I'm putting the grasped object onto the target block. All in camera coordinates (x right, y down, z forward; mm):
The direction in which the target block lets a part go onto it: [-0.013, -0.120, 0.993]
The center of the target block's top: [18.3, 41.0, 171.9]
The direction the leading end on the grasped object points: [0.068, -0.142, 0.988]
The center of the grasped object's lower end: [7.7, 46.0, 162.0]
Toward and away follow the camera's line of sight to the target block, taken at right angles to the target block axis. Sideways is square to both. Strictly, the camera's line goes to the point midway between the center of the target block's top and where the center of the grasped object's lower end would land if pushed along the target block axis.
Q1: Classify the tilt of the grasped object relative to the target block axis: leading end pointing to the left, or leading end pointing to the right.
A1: Right
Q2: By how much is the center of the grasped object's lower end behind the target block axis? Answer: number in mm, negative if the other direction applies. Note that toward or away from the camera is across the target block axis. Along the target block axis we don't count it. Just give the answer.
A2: +1.2
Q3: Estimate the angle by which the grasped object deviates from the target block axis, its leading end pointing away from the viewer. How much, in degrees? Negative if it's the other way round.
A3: 0
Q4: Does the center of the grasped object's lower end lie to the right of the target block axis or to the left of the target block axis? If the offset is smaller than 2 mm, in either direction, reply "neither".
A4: Left
